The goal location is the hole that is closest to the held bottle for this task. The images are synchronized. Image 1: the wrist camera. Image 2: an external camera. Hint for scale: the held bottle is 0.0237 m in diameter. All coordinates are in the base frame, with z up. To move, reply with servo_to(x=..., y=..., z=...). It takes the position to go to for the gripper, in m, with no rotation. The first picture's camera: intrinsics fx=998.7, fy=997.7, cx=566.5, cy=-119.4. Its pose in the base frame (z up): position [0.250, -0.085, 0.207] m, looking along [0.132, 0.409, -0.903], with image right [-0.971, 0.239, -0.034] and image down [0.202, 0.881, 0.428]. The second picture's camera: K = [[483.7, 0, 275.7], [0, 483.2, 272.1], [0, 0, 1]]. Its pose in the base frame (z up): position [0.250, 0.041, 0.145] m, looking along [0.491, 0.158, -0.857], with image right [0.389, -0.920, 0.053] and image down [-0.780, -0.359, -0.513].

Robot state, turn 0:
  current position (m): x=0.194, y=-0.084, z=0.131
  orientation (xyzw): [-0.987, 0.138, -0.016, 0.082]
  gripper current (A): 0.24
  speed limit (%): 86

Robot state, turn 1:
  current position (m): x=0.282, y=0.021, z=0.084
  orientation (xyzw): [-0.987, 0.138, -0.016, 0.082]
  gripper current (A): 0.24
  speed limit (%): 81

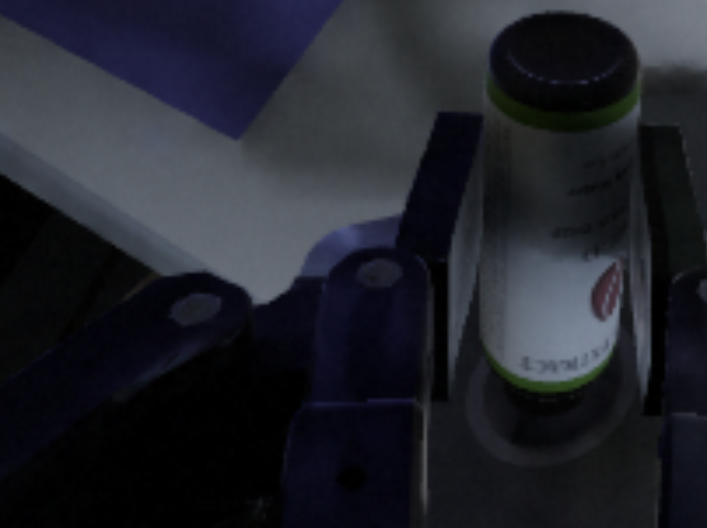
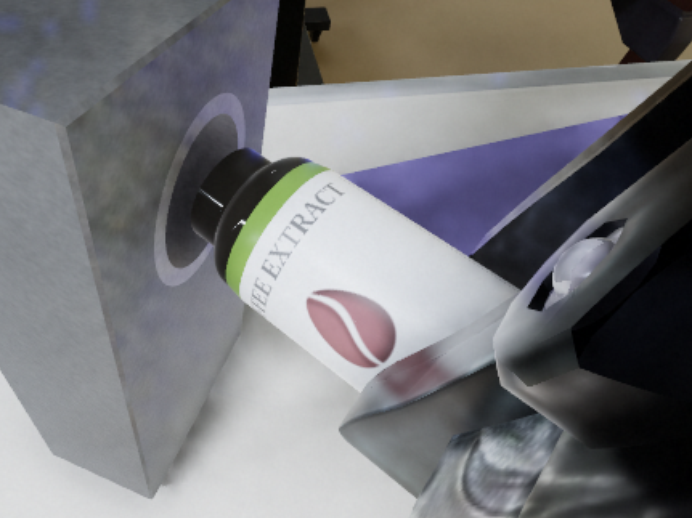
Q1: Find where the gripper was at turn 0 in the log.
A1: x=0.194, y=-0.084, z=0.131

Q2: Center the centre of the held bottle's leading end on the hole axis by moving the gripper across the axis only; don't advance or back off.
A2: servo_to(x=0.282, y=0.021, z=0.082)
